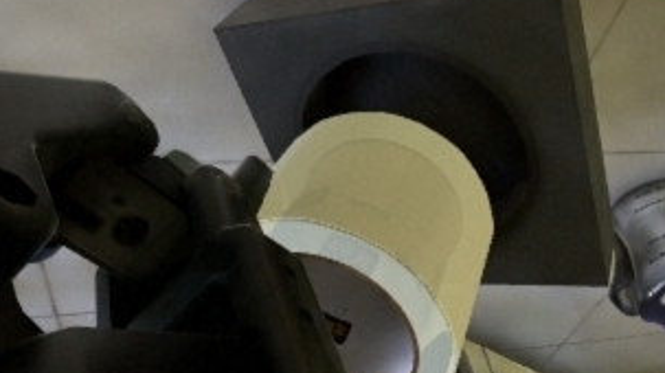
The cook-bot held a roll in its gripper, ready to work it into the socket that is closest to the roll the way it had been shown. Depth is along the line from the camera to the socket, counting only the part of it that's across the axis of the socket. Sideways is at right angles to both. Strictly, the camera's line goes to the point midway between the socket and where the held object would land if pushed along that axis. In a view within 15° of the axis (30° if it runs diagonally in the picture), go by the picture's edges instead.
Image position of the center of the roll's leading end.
[382, 212]

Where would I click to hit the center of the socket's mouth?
[410, 157]

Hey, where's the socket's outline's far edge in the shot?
[373, 229]

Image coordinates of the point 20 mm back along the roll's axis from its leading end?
[358, 257]

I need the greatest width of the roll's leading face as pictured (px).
224 px

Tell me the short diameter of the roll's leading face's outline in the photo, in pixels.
179 px

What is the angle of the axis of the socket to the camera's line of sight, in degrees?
40.2°

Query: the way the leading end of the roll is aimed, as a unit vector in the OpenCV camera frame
[0.25, -0.51, 0.82]

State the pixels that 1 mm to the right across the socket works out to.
3.9

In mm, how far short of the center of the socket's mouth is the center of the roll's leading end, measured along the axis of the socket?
7.4 mm

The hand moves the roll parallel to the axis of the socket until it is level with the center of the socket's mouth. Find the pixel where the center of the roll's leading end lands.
[391, 194]

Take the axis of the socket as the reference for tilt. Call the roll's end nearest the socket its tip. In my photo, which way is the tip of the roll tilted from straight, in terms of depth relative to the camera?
Away from the camera

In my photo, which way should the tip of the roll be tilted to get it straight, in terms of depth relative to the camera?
Toward the camera

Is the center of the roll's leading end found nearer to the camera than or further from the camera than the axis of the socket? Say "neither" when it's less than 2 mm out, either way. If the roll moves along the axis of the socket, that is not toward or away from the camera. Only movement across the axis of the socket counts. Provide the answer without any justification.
Further

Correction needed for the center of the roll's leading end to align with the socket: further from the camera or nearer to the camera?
Nearer

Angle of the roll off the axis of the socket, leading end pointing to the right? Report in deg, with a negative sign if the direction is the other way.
-0.2
